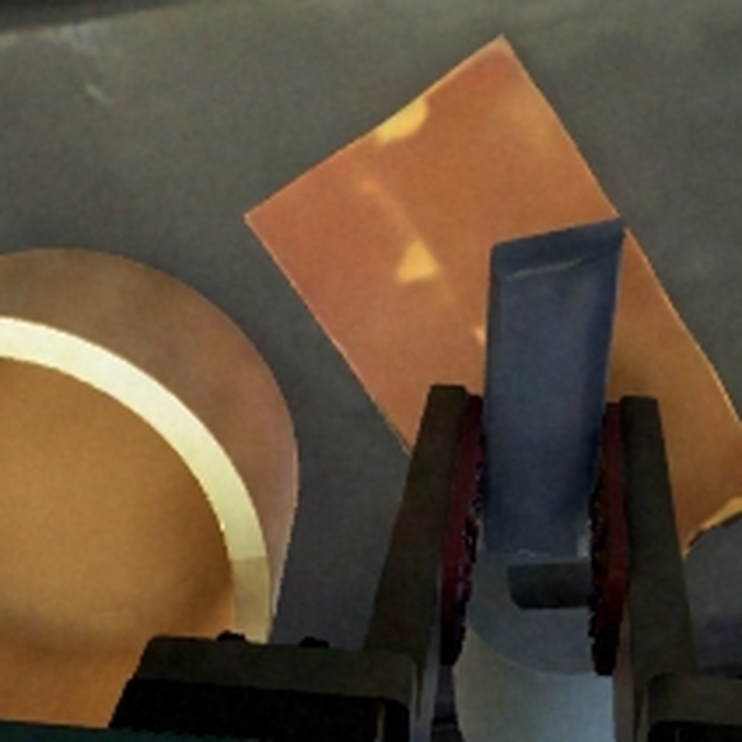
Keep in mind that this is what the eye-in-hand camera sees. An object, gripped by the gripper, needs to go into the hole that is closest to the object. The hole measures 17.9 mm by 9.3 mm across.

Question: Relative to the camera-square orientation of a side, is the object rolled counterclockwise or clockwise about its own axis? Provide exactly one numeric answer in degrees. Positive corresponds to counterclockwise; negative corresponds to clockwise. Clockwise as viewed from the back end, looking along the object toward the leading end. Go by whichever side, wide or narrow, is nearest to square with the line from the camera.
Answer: +1
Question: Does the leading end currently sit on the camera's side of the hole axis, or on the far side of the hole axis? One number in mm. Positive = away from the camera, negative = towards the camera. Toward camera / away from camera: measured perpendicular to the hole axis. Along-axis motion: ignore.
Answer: -4
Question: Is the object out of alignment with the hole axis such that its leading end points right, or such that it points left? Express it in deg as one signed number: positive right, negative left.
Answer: -1
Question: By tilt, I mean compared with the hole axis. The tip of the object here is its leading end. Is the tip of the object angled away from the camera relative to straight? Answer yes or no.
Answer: no
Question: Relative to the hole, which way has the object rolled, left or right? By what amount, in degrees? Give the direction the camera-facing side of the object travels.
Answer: Left, 8 deg
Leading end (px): (531, 545)
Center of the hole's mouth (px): (564, 585)
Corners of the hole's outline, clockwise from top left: (507, 565), (615, 560), (624, 605), (511, 610)
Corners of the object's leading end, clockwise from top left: (479, 524), (586, 532), (586, 566), (475, 558)
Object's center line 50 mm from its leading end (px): (556, 242)
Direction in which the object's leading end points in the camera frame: [-0.02, 0.78, 0.62]
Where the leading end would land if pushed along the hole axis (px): (528, 600)
